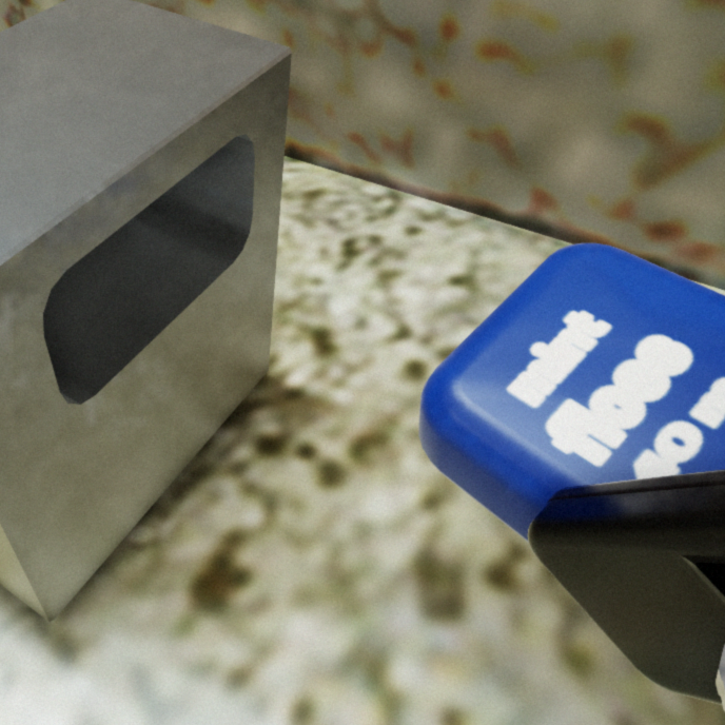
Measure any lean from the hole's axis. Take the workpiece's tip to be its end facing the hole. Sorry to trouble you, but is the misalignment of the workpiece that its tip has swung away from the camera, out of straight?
Yes
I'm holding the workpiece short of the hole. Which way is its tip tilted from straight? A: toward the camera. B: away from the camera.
B
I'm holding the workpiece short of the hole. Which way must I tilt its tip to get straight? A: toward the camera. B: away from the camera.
A
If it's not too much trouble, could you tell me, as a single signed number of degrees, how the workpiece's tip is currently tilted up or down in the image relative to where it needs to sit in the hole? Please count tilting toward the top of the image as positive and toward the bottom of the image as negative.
+8°
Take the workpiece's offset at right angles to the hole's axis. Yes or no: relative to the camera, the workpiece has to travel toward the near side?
Yes
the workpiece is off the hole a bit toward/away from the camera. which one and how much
away, 20.4 mm
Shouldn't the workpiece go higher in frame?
No
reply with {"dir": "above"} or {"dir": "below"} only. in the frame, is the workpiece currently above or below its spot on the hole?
{"dir": "above"}
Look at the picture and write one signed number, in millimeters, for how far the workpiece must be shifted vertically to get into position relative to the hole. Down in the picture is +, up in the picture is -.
+8.9 mm
